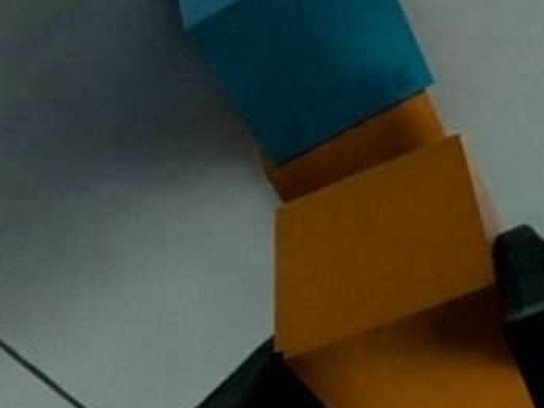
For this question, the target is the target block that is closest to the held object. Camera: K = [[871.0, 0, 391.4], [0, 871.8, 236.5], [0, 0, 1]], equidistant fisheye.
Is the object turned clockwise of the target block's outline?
No.
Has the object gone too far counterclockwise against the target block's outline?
Yes
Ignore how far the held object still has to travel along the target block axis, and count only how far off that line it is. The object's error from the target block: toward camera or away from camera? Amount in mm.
Toward camera, 6.5 mm.
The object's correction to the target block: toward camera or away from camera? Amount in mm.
Away from camera, 6.5 mm.
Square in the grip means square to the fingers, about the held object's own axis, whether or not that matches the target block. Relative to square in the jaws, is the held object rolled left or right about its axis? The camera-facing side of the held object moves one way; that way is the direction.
Left
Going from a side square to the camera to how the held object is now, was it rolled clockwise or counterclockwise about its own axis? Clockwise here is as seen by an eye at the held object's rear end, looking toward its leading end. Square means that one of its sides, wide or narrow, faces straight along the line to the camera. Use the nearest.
Counterclockwise
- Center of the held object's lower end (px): (404, 236)
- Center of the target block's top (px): (377, 192)
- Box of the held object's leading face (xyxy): [274, 131, 522, 322]
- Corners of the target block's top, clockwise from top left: (262, 174), (426, 88), (479, 208), (336, 282)
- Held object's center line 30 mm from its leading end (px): (421, 346)
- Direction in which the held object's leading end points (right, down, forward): [-0.09, -0.68, 0.73]
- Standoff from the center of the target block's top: 23.6 mm
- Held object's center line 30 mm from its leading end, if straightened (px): (453, 338)
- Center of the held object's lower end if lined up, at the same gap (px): (408, 258)
